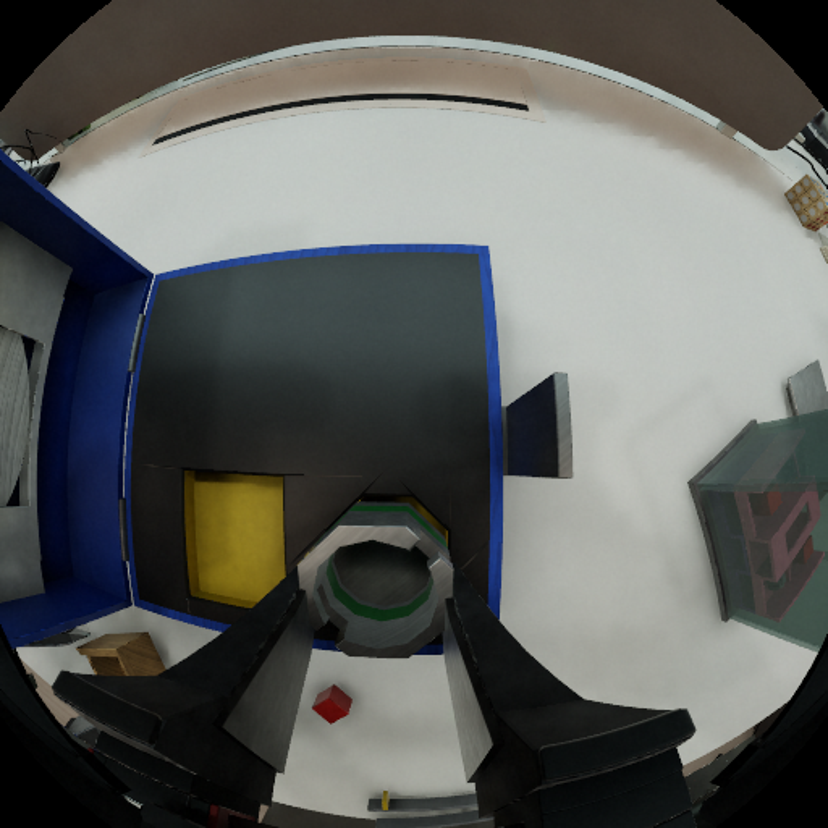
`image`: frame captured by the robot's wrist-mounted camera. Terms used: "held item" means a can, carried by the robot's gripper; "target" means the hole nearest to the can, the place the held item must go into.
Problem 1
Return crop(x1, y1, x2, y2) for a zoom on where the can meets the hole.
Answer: crop(280, 480, 490, 690)
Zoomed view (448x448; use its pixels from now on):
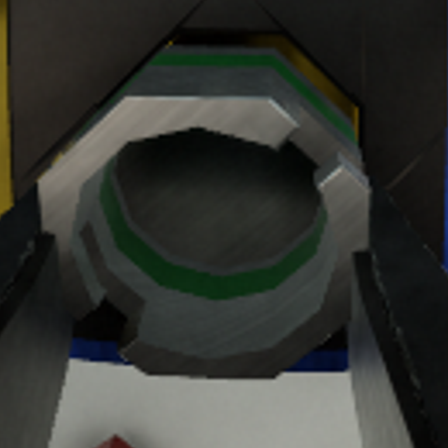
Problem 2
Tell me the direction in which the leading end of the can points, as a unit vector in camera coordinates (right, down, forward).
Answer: [0.00, 0.04, 1.00]
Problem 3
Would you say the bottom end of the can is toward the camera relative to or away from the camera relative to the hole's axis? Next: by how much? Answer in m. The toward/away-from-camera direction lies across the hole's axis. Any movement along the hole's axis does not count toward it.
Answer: 0.0000 m
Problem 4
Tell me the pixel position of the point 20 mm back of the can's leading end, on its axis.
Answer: [209, 219]
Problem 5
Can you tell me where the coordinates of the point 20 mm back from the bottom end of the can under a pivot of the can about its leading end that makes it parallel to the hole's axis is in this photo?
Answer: [208, 205]
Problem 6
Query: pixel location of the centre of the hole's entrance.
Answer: [228, 161]
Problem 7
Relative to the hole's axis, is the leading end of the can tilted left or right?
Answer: left
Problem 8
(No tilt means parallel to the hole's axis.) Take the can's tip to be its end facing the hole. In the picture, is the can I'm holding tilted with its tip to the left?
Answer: Yes
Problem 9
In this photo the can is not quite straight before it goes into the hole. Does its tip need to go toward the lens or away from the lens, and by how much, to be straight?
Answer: Away from the lens, 6°
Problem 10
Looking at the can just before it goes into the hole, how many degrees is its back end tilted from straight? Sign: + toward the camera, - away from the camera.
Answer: -6°
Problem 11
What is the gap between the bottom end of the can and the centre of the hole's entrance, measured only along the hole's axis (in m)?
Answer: 0.0060
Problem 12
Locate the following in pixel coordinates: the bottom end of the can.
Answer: [221, 169]
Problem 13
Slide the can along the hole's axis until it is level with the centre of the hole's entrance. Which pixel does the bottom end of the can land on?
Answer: [224, 160]
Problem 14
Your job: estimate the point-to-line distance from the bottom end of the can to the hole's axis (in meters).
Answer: 0.0007
